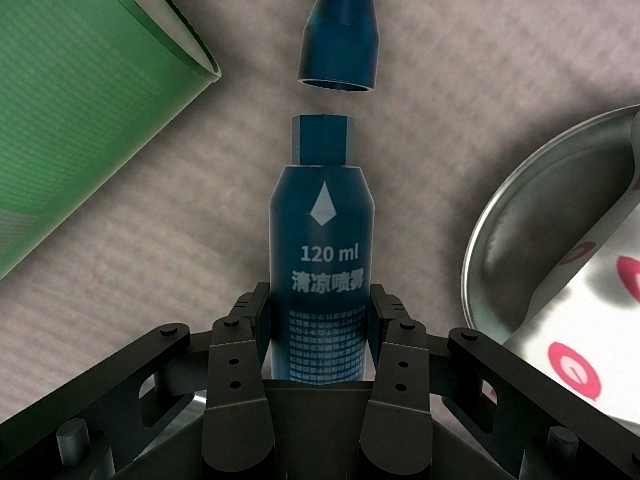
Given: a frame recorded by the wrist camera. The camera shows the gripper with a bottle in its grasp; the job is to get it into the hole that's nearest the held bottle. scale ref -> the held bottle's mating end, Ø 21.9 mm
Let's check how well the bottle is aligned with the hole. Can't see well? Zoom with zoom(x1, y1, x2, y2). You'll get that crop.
zoom(130, 0, 480, 350)
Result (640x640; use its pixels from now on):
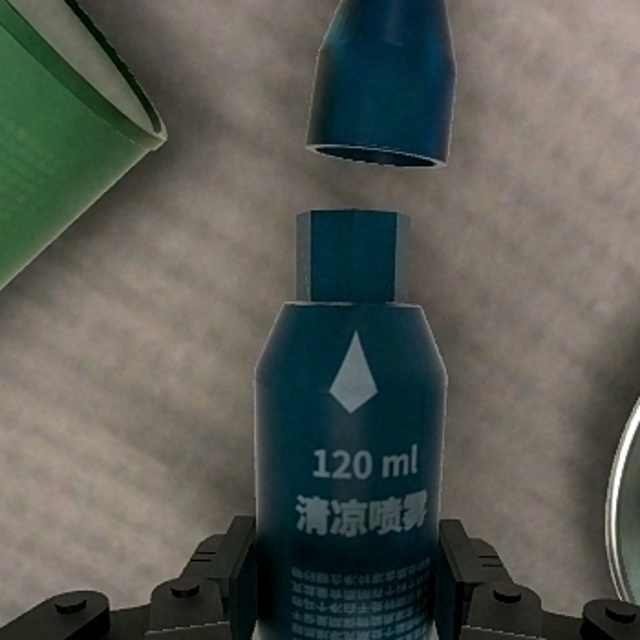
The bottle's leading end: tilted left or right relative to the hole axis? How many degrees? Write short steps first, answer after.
Leading end at (353, 215)
50 mm back along its center line: (348, 449)
If it were straight, that would be at (327, 442)
The difference has a component of 21.7 px right
At about 4.36 px/mm, that's 21.7 / 4.36 = 5.0 mm
Its tail end leans asin(5.0 / 50) = 6° that way, so its leading end points left
Answer: Left, 6 degrees
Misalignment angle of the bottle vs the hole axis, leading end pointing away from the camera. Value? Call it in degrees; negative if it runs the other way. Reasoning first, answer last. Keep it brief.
Leading end at (353, 215)
50 mm back along its center line: (348, 449)
If it were straight, that would be at (327, 442)
The difference has a component of 6.4 px toward the camera
At about 1.46 px/mm, that's 6.4 / 1.46 = 4.4 mm
Its tail end leans asin(4.4 / 50) = 5° that way, so its leading end points away from the camera
Answer: 5
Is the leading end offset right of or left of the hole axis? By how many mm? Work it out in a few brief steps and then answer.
Leading end at (353, 215), hole at (376, 157)
Gap along the axis ≈ 11.7 mm
Pushed straight in, it lands at (360, 154)
Its miss has a component of 15.5 px left
Scale that way ≈ 4.95 px/mm
Offset = 15.5 / 4.95 = 3.1 mm
Answer: Left, 3.1 mm
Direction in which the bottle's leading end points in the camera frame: [0.02, -0.97, -0.24]
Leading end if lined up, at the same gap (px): (368, 217)
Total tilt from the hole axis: 8 degrees
